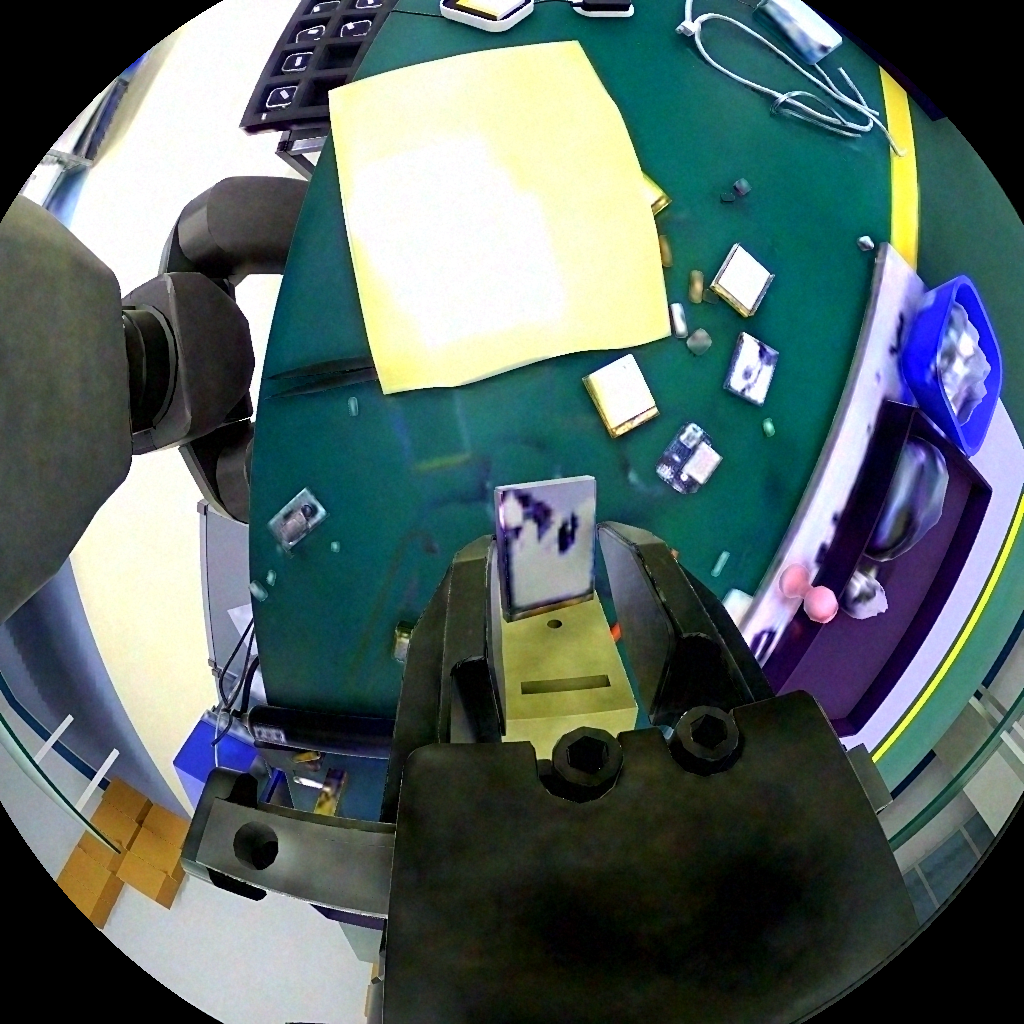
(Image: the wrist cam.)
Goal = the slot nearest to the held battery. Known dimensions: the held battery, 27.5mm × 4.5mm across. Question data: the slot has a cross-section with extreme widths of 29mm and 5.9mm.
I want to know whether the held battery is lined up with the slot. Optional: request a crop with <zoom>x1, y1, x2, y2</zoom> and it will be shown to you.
<zoom>390, 430, 700, 740</zoom>
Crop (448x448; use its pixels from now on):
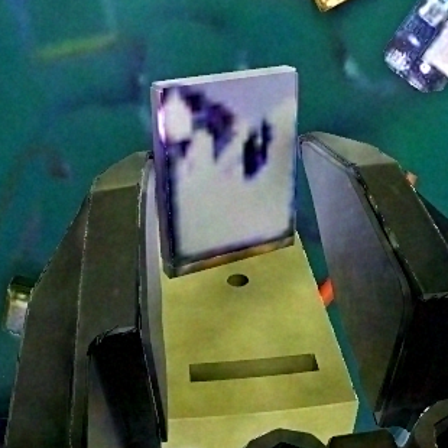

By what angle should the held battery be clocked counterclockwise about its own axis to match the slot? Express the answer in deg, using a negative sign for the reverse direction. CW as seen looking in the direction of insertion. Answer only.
-23

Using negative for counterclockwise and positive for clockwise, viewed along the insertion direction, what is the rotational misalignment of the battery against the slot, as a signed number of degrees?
-23°

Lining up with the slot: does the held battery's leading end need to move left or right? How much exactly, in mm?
Right, 5 mm

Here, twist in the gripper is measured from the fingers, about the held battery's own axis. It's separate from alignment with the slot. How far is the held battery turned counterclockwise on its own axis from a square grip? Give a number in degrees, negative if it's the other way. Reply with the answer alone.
+22

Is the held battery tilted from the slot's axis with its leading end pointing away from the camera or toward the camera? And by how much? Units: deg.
Toward, 6°

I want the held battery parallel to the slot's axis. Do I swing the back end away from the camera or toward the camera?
Toward

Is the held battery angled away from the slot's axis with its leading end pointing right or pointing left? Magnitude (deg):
0°

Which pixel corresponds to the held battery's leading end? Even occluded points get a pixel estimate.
(230, 258)

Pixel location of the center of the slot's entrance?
(253, 368)

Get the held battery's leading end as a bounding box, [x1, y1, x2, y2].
[161, 237, 295, 280]

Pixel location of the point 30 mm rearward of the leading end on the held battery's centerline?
(227, 108)

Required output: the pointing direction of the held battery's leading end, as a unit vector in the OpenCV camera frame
[0.05, 0.97, 0.25]

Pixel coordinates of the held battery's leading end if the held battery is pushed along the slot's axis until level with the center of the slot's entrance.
(231, 370)

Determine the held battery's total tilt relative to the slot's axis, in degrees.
6°
